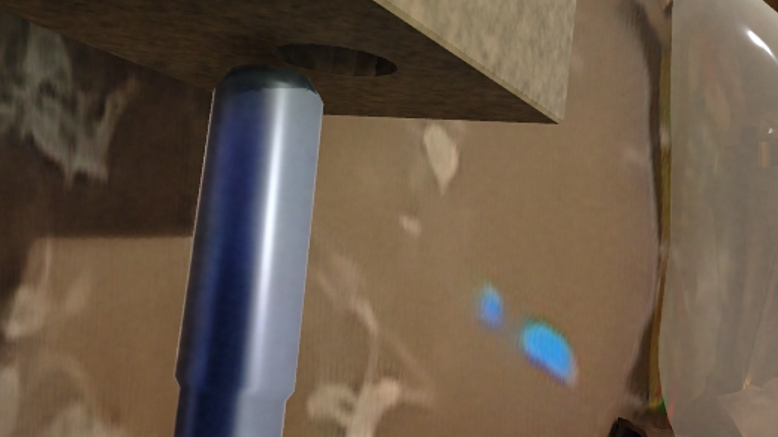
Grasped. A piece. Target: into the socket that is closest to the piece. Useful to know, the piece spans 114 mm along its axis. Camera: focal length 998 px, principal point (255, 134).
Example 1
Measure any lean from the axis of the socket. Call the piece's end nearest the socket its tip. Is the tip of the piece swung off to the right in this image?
No.
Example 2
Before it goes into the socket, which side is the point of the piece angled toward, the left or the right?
It's angled toward the left.
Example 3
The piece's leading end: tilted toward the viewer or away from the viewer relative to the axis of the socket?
Away
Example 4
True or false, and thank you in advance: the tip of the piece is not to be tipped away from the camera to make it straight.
True
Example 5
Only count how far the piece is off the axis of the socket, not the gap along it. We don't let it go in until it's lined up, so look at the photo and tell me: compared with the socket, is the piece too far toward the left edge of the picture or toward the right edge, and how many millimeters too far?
Toward the left edge, 7.0 mm
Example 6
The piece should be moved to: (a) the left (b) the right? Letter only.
b
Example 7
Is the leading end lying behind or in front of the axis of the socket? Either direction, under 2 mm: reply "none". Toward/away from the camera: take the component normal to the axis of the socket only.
none
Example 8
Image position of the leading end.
(270, 77)
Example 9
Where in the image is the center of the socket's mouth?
(334, 61)
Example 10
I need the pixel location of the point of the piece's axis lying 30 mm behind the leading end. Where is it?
(239, 341)
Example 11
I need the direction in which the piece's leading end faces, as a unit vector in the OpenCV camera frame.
[0.12, -0.96, 0.23]
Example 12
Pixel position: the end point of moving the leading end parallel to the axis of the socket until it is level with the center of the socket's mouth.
(274, 51)
